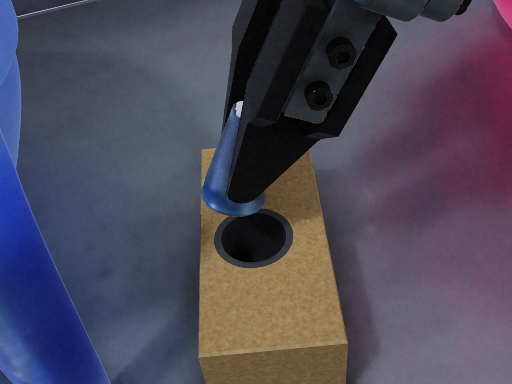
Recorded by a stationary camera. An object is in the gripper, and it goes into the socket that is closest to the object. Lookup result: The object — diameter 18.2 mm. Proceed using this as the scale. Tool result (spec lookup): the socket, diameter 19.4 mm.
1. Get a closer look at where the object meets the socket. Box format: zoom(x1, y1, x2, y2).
zoom(140, 160, 310, 330)
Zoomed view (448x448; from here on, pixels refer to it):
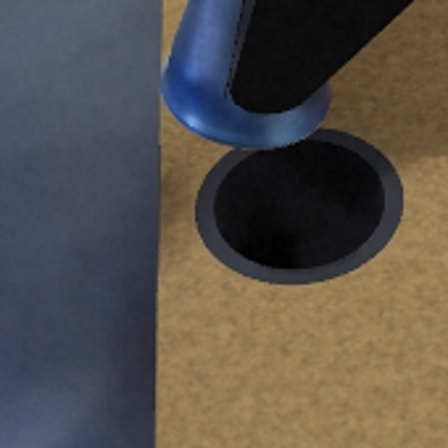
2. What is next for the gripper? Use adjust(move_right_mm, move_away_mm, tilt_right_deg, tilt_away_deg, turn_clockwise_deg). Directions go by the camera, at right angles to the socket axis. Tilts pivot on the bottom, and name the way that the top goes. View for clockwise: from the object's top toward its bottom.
adjust(4.1, -1.9, -13, -1, 0)
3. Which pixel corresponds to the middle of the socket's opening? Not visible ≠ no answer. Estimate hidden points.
[299, 202]
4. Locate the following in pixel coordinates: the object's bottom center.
[246, 89]
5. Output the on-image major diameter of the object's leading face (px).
171
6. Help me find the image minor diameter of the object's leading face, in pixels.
113
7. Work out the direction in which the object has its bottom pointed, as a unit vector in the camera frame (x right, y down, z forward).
[-0.14, 0.74, 0.66]
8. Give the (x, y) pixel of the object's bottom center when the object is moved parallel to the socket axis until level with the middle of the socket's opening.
[261, 195]
